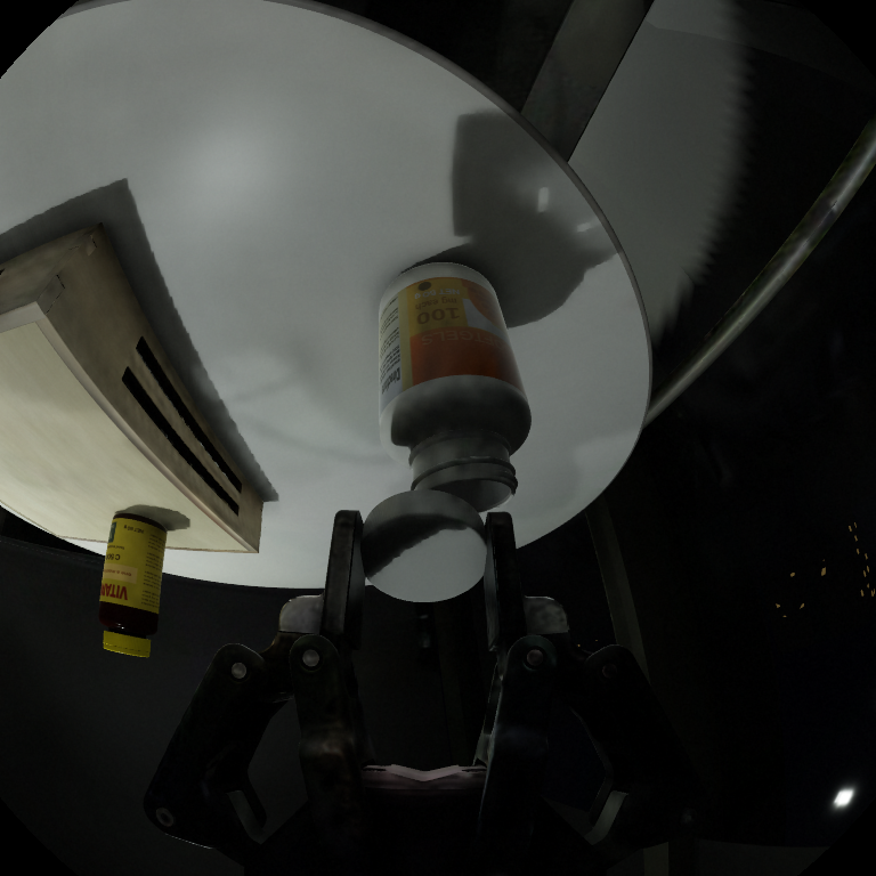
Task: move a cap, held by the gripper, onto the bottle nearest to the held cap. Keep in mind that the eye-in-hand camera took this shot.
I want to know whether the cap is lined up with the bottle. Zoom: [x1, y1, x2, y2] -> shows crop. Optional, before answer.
[280, 350, 640, 710]
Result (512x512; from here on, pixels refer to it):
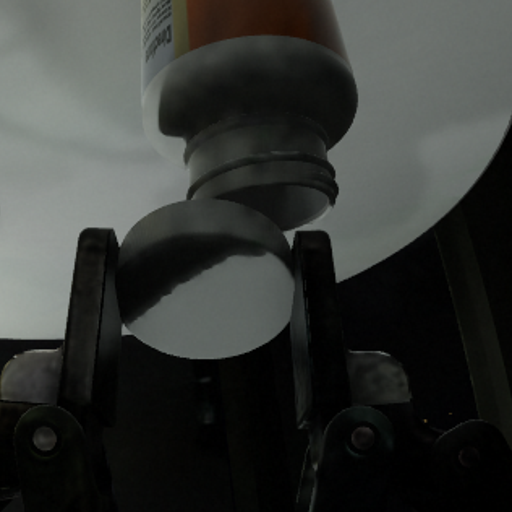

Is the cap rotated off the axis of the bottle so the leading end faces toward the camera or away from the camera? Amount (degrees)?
Away, 31 deg

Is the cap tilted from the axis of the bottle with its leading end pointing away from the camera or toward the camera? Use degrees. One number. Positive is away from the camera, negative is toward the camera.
+31

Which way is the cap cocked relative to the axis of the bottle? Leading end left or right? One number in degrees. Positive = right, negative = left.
+1

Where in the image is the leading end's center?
(205, 269)

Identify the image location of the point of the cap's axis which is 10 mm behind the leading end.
(205, 300)

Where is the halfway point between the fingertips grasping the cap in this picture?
(205, 248)

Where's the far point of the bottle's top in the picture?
(263, 237)

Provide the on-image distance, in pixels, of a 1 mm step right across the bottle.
4.2

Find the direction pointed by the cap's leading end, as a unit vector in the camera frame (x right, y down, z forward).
[-0.03, -0.47, 0.88]

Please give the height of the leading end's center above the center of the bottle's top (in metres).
0.0126 m

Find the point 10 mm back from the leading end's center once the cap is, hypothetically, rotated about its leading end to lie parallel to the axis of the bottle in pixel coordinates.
(208, 311)

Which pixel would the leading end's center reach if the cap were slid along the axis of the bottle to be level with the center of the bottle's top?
(200, 218)

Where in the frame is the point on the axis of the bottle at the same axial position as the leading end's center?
(271, 263)

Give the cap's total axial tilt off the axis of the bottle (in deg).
31 deg
